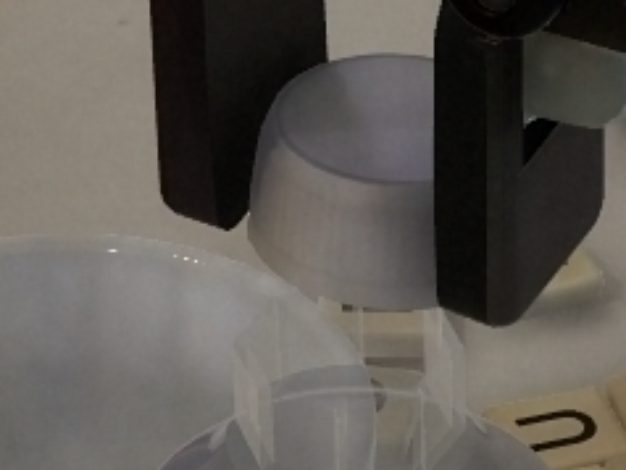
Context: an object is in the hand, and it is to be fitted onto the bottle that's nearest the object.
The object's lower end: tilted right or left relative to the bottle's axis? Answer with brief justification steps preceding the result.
Lower end at [391, 230]
10 mm back along its center line: [396, 145]
If it were straight, that would be at [389, 145]
The difference has a component of 6.6 px right
At about 10.3 px/mm, that's 6.6 / 10.3 = 0.6 mm
Its top leans asin(0.6 / 10) = 3° that way, so its lower end points left
Answer: left
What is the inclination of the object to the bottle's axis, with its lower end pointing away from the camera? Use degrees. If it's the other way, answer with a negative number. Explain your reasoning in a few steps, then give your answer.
If it were straight, the object would be seen about 56° from end-on
It's seen about 57° from end-on
Its top leans 57 - 56 = 1° away from the camera, so its lower end points towards the camera
Answer: -1
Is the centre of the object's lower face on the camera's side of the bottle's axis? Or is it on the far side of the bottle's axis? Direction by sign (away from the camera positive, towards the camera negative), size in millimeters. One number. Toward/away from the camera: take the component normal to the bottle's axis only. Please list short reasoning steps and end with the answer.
Lower end at [391, 230], bottle at [347, 344]
Gap along the axis ≈ 9.3 mm
Pushed straight on, it lands at [393, 309]
Its miss has a component of 34.3 px away from the camera
Scale that way ≈ 5.77 px/mm
Offset = 34.3 / 5.77 = 5.9 mm
Answer: 5.9
